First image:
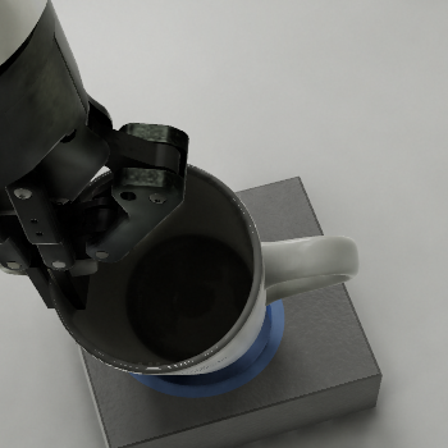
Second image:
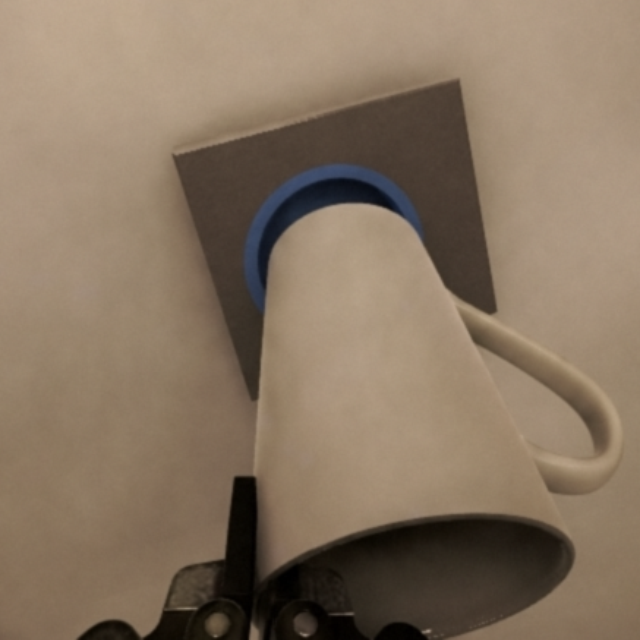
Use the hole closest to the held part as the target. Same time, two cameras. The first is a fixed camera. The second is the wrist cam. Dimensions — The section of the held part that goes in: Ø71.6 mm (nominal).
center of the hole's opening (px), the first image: (195, 317)
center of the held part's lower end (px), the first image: (194, 302)
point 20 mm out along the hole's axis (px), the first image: (194, 296)
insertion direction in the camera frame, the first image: [-0.01, 0.51, 0.86]
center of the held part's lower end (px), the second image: (346, 266)
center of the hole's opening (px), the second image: (337, 257)
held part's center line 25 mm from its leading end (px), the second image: (354, 306)
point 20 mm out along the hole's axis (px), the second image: (349, 269)
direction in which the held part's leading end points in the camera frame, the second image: [-0.12, -0.59, 0.80]
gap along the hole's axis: 14.8 mm
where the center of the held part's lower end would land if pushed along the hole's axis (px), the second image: (337, 257)
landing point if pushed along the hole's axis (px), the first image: (195, 317)

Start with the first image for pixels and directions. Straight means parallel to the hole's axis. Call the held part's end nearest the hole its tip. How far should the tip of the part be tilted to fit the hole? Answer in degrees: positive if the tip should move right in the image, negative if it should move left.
-7.0°

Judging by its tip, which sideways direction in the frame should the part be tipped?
Left

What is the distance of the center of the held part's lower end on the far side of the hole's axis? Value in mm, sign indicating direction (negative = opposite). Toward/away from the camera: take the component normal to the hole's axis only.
0.0

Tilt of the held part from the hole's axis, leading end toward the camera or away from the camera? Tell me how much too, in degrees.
away, 23.9°

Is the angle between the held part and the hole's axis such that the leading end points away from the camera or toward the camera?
away
